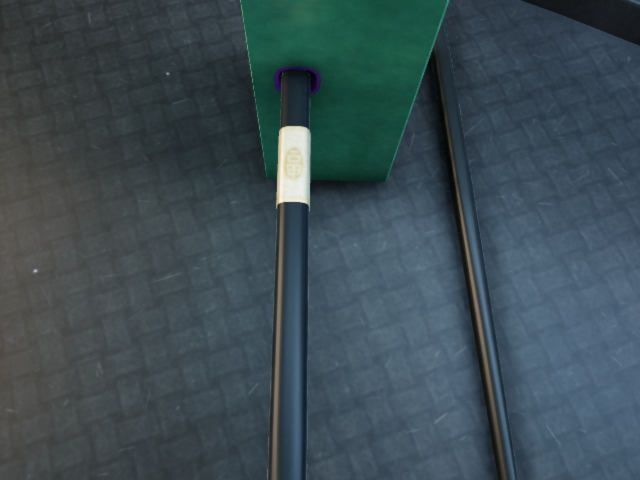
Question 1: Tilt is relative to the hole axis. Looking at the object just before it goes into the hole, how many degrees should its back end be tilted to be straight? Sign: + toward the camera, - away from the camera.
-3°
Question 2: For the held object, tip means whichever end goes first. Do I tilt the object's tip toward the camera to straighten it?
Yes.
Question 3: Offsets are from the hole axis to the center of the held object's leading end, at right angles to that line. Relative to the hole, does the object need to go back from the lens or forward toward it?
Back from the lens, 3 mm.
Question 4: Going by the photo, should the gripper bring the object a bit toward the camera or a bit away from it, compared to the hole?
A bit away from the camera, 3 mm.
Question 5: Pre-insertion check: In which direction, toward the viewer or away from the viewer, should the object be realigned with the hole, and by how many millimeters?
Away from the viewer, 3 mm
